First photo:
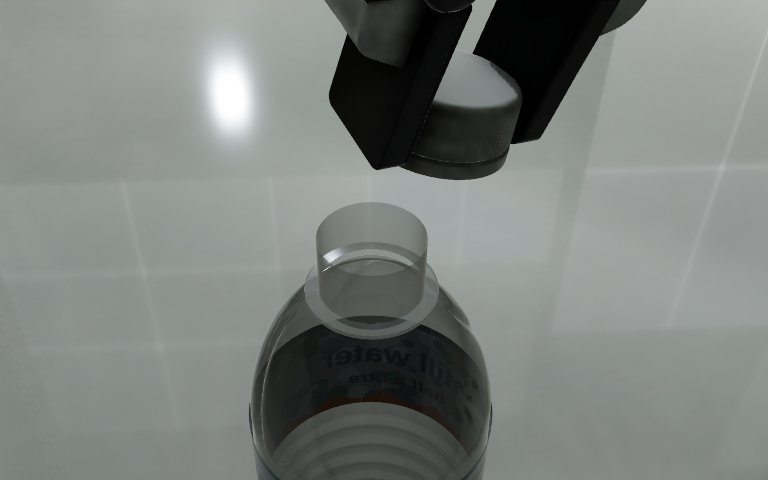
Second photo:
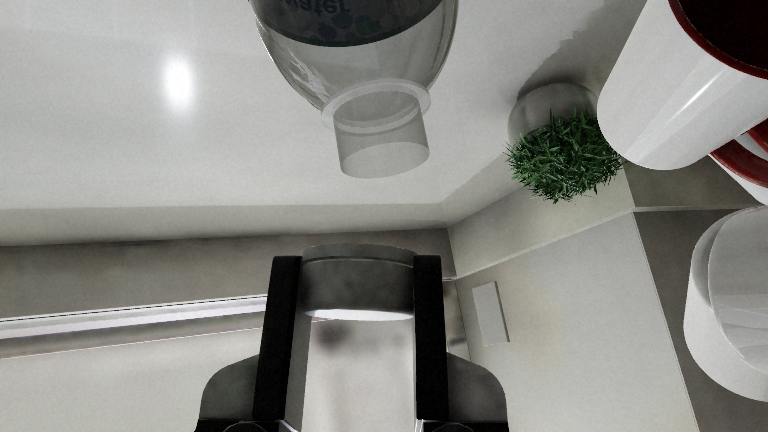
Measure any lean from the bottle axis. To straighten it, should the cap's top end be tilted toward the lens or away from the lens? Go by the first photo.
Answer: Toward the lens, 6 degrees.
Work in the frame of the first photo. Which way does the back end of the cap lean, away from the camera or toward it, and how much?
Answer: Away from the camera, 6 degrees.
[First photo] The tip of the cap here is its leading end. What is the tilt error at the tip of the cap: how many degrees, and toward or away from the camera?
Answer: 6° toward the camera
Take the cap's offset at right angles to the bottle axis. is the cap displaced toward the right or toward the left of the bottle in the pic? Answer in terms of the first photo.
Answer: toward the right
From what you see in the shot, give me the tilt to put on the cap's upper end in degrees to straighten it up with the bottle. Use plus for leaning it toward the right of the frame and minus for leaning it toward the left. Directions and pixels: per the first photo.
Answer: -9°
